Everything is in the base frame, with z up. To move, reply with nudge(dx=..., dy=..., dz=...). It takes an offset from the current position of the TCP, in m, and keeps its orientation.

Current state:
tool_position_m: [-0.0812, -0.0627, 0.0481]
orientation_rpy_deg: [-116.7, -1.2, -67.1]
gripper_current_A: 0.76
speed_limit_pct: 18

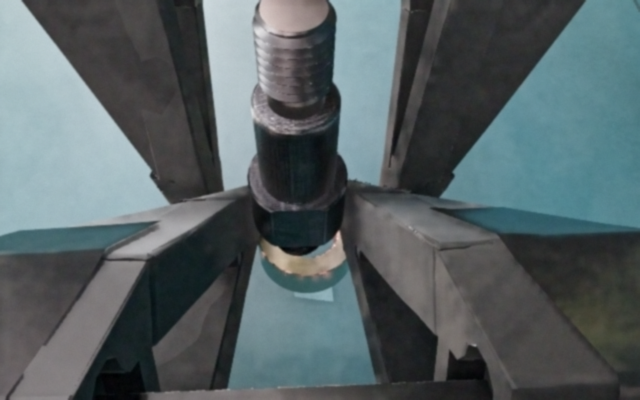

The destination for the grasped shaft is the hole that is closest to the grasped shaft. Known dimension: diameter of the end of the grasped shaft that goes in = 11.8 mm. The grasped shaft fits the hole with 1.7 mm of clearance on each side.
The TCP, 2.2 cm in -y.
nudge(dx=0.0000, dy=-0.0220, dz=0.0000)

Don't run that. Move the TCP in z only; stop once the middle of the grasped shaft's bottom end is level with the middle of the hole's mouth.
nudge(dx=0.0000, dy=0.0000, dz=-0.0043)
